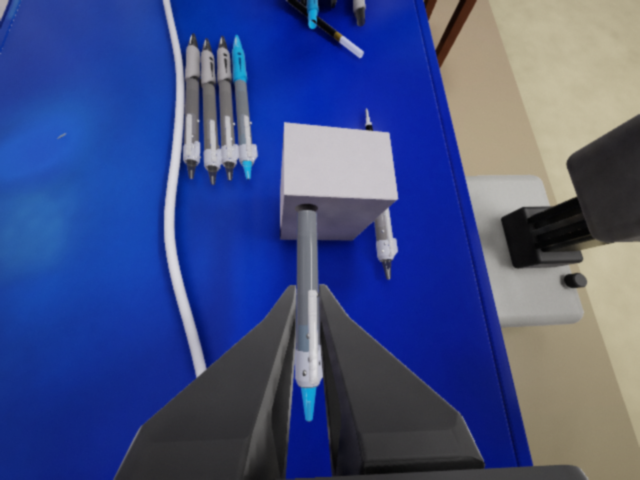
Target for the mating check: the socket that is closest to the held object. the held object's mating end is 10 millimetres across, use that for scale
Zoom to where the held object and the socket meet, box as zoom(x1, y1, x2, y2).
zoom(260, 180, 370, 290)
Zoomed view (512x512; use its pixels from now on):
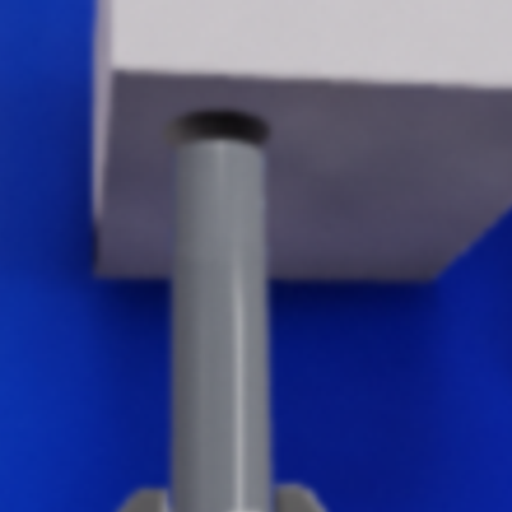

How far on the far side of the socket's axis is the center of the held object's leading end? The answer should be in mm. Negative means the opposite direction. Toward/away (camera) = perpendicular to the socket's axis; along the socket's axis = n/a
2.5

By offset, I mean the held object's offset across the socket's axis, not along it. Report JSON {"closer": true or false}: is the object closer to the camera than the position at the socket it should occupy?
{"closer": false}
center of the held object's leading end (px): (217, 156)
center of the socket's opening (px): (216, 133)
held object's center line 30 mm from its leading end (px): (221, 433)
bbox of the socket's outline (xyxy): [161, 110, 271, 154]
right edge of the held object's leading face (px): (263, 155)
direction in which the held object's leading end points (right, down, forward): [-0.03, -0.97, 0.26]
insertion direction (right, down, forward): [-0.04, -0.96, 0.27]
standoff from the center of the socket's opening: 1.6 mm
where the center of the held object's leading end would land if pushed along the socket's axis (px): (217, 142)
